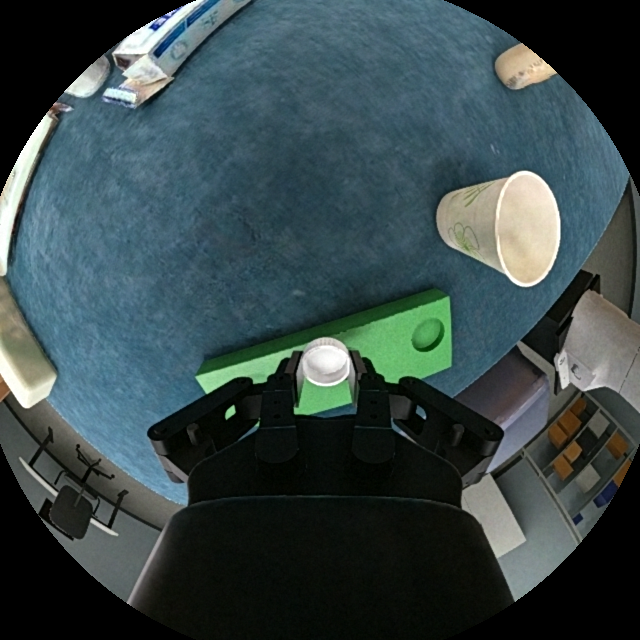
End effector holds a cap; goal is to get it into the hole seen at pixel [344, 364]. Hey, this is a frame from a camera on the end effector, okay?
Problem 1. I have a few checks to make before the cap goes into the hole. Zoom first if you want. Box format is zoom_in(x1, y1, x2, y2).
zoom_in(260, 290, 430, 460)
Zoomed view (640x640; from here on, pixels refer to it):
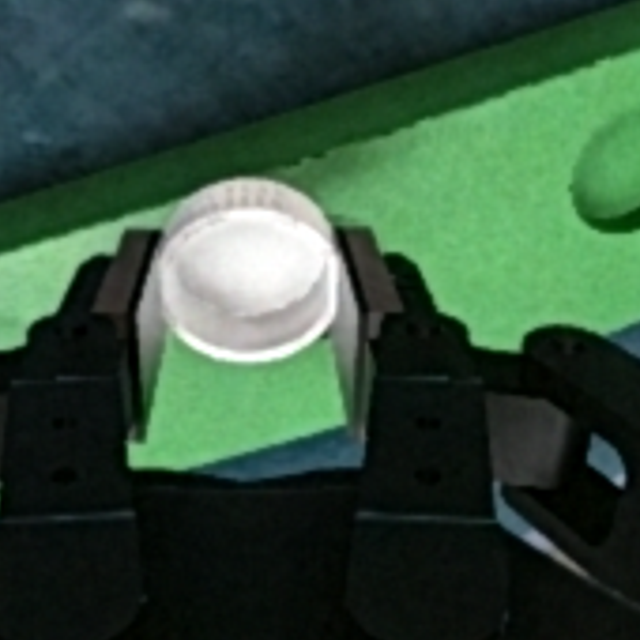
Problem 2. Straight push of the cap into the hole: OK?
No. Swing the cap's back end 6 degrees right, pivoting on its leading end. Shift the cap 12 mm right and 26 mm to the far side. Then slide it straight in.
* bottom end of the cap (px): (248, 247)
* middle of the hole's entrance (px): (318, 280)
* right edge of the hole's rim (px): (392, 261)
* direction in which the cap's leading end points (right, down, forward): [0.02, -0.42, 0.91]
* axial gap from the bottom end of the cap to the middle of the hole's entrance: 20 mm
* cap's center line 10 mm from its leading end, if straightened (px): (254, 278)
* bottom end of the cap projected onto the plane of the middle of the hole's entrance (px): (238, 195)
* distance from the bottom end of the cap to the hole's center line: 28 mm
